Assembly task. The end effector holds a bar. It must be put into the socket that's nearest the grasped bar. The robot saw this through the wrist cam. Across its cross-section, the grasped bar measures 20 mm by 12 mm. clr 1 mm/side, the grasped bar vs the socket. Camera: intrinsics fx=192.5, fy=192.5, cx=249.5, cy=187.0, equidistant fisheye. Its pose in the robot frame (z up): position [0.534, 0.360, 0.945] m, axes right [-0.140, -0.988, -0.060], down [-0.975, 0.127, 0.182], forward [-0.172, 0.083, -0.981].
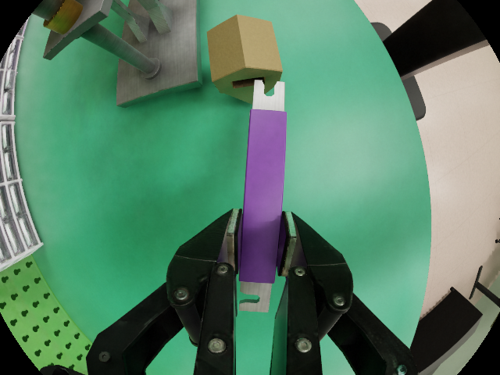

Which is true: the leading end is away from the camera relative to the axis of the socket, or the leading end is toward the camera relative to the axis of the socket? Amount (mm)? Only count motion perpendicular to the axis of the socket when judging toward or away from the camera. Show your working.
Leading end at (269,82), socket at (248,82)
Gap along the axis ≈ 5.8 mm
Pushed straight in, it lands at (267,73)
Its miss has a component of 6.2 px toward the camera
Scale that way ≈ 0.57 px/mm
Offset = 6.2 / 0.57 = 10.9 mm
Answer: 10.9 mm toward
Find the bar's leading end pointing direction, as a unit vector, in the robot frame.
[0.96, -0.19, -0.19]
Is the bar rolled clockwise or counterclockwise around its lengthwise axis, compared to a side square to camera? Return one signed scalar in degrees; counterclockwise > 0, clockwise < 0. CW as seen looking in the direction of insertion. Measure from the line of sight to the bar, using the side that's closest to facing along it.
-2
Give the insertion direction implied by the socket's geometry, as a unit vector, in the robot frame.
[1.00, 0.00, 0.00]
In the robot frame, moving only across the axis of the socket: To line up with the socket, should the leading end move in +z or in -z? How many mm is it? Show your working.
Move right ≈ -12.9 mm, along [0.00, -1.00, 0.04]
Move away from the camera ≈ 11.0 mm, along [0.00, -0.04, -1.00]
z: -12.9 × 0.04 + 11.0 × -1.0 = -11.5 mm
Answer: 11.5 mm -z
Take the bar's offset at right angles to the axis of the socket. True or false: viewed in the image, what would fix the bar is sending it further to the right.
False
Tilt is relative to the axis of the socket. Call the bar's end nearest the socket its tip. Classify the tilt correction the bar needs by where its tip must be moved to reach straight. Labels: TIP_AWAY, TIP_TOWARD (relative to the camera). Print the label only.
TIP_TOWARD
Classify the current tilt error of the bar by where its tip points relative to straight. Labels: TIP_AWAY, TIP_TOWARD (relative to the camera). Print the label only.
TIP_AWAY
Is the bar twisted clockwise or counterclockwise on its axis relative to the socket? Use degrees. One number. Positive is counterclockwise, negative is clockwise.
-1
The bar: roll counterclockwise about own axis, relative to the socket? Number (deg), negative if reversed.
-1
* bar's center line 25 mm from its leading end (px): (267,119)
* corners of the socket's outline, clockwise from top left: (230,81), (265,76), (264,84), (233,88)
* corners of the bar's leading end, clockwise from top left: (254,79), (284,81), (284,85), (254,82)
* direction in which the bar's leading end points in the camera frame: [0.07, -1.00, 0.00]
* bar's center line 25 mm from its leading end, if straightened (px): (275,121)
